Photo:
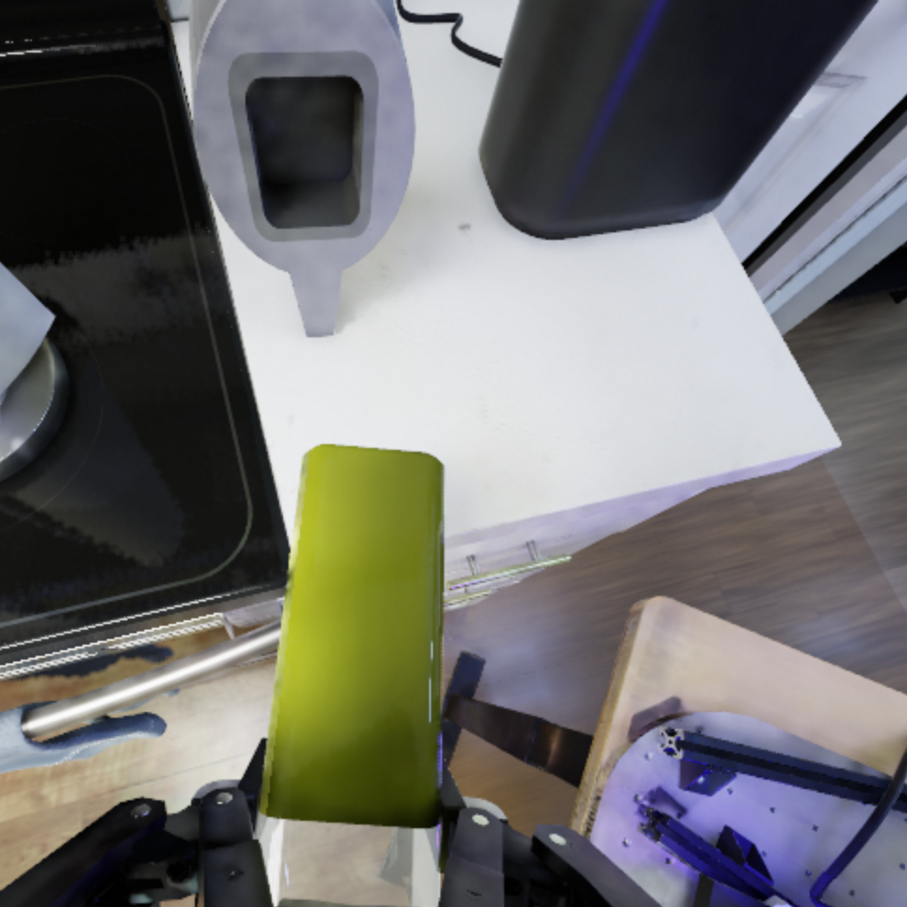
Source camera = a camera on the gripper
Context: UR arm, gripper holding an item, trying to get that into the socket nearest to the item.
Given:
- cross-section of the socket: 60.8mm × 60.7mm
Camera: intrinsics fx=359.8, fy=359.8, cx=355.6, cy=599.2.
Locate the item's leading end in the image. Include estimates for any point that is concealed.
(370, 484)
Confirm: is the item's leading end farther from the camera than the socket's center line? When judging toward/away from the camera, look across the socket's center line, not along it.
No
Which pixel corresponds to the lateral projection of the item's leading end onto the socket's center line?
(351, 491)
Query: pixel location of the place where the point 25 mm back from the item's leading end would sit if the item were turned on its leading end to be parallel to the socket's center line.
(377, 536)
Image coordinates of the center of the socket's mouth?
(309, 162)
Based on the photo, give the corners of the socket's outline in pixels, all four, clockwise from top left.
(240, 77), (365, 75), (359, 225), (266, 229)
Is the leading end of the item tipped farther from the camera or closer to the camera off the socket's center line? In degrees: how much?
4° farther
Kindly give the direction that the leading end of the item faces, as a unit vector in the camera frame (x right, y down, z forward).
[0.07, -0.97, 0.24]
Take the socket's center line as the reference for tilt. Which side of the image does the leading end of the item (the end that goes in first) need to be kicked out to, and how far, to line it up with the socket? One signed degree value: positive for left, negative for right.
11°
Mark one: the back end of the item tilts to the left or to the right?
left
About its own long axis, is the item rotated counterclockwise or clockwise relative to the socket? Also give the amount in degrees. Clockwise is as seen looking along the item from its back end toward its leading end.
0°
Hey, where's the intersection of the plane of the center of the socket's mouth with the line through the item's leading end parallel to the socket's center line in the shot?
(323, 151)
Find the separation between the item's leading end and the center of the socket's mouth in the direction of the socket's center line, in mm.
204.0
